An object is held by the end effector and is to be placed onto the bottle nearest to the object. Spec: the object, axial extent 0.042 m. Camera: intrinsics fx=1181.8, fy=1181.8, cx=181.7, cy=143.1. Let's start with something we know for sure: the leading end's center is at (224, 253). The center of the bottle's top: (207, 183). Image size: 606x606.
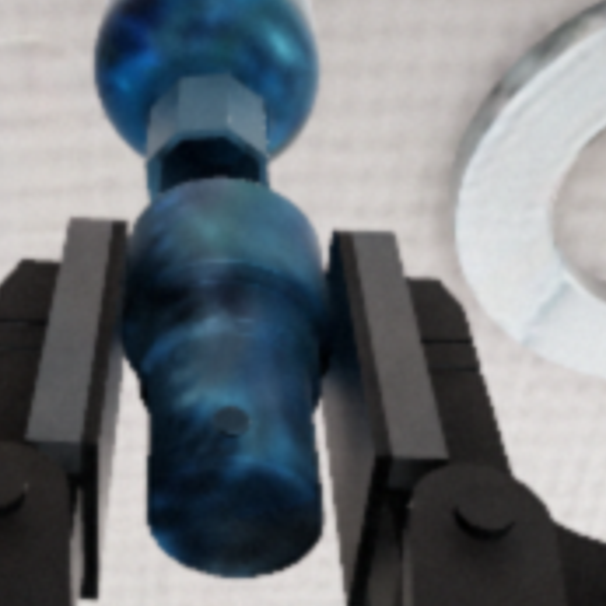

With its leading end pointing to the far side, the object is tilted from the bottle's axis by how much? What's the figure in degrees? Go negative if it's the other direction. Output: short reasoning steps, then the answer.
Leading end at (224, 253)
30 mm back along its center line: (224, 431)
If it were straight, that would be at (228, 427)
The difference has a component of 4.6 px to the far side
At about 7.01 px/mm, that's 4.6 / 7.01 = 0.7 mm
Its rear end leans asin(0.7 / 30) = 1° that way, so its leading end points to the near side
Final answer: -1
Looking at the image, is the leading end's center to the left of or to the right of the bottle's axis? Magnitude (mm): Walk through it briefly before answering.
Leading end at (224, 253), bottle at (207, 183)
Gap along the axis ≈ 23.9 mm
Pushed straight on, it lands at (222, 153)
Its miss has a component of 15.2 px right
Scale that way ≈ 6.95 px/mm
Offset = 15.2 / 6.95 = 2.2 mm
Final answer: Right, 2.2 mm
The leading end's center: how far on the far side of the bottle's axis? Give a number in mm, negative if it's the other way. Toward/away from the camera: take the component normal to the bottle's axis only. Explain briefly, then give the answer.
Leading end at (224, 253), bottle at (207, 183)
Gap along the axis ≈ 23.9 mm
Pushed straight on, it lands at (222, 153)
Its miss has a component of 30.2 px to the near side
Scale that way ≈ 5.86 px/mm
Offset = 30.2 / 5.86 = 5.2 mm
Final answer: -5.2
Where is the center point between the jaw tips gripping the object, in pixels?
(227, 321)
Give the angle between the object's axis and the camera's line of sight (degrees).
38°
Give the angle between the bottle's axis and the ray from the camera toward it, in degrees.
33°
